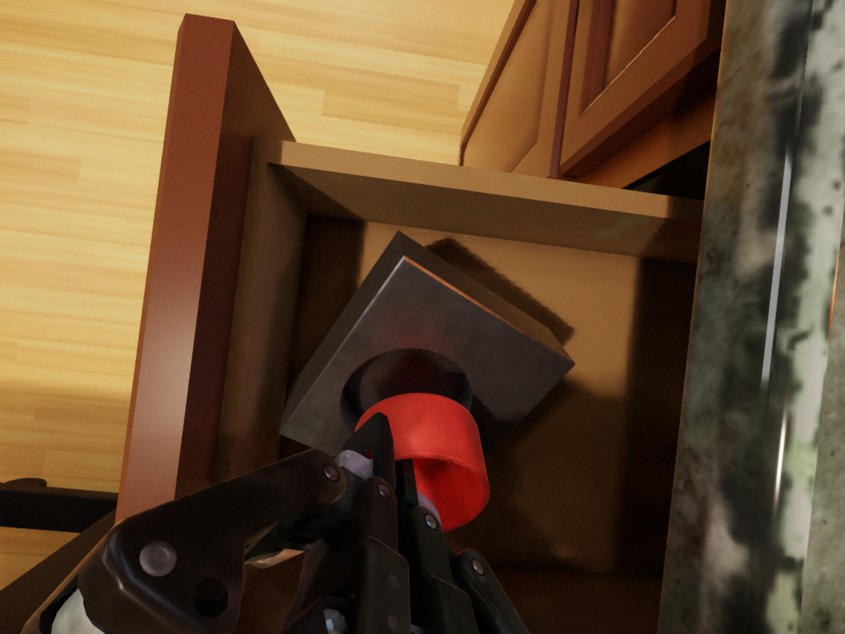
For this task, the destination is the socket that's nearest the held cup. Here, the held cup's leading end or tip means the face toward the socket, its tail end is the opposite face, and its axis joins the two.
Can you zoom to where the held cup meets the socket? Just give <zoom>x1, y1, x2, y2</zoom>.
<zoom>270, 300, 540, 570</zoom>
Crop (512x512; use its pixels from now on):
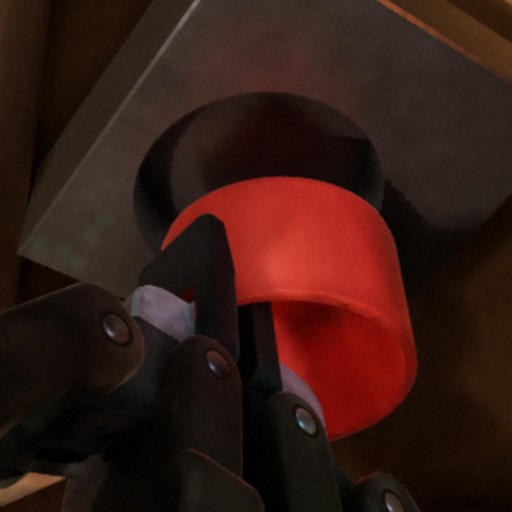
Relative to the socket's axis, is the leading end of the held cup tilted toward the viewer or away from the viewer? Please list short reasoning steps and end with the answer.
Leading end at (278, 250)
20 mm back along its center line: (280, 329)
If it were straight, that would be at (288, 318)
The difference has a component of 10.4 px away from the viewer
At about 3.58 px/mm, that's 10.4 / 3.58 = 2.9 mm
Its tail end leans asin(2.9 / 20) = 8° that way, so its leading end points toward the viewer
Answer: toward
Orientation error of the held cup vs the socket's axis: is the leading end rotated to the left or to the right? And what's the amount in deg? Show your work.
Leading end at (278, 250)
20 mm back along its center line: (280, 329)
If it were straight, that would be at (288, 318)
The difference has a component of 8.9 px to the left
At about 4.94 px/mm, that's 8.9 / 4.94 = 1.8 mm
Its tail end leans asin(1.8 / 20) = 5° that way, so its leading end points to the right
Answer: right, 5°
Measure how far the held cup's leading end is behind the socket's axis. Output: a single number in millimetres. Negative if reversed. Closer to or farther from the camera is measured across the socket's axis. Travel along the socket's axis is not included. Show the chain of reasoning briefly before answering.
Leading end at (278, 250), socket at (260, 199)
Gap along the axis ≈ 9.2 mm
Pushed straight in, it lands at (274, 223)
Its miss has a component of 25.9 px away from the viewer
Scale that way ≈ 3.42 px/mm
Offset = 25.9 / 3.42 = 7.6 mm
Answer: 7.6
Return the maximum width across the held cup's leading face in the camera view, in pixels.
223 px
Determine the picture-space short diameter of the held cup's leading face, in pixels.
147 px
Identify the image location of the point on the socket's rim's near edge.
(245, 93)
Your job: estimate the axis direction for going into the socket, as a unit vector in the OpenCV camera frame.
[-0.11, -0.45, 0.88]
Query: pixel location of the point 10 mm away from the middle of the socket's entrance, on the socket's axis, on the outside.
(264, 228)
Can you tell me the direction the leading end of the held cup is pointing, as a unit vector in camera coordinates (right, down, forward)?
[-0.03, -0.59, 0.81]
